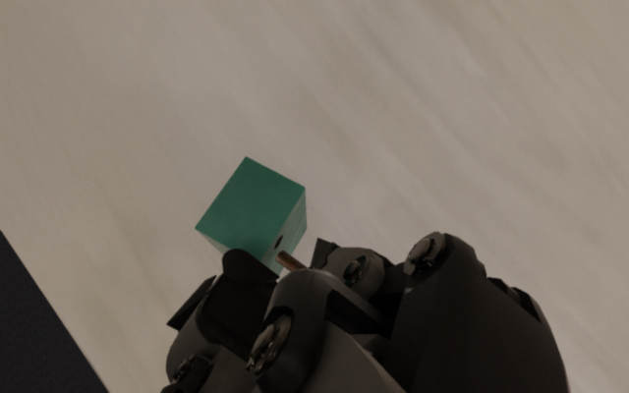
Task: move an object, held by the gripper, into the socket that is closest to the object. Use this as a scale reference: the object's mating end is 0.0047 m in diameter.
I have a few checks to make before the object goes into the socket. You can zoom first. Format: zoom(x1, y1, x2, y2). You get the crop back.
zoom(240, 200, 340, 300)
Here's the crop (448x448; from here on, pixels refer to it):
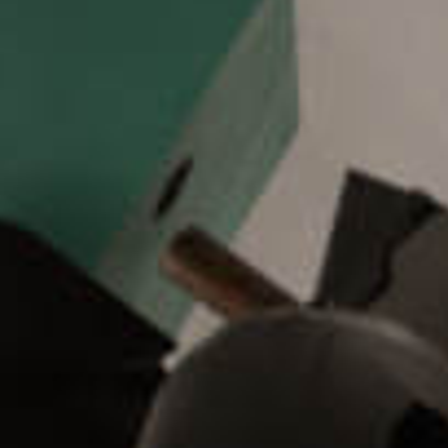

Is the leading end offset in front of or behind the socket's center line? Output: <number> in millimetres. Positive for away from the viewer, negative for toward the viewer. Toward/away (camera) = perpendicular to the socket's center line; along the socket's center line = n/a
-0.8
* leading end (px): [174, 245]
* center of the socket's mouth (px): [173, 188]
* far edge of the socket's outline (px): [178, 192]
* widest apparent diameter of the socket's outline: 65 px
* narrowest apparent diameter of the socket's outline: 13 px
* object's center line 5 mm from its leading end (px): [221, 280]
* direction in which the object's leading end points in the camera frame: [-0.81, -0.53, 0.25]
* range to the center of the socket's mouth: 13.8 cm
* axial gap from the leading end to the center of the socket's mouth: 2.7 mm
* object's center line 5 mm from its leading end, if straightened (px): [225, 275]
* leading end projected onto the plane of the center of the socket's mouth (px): [147, 230]
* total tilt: 7°
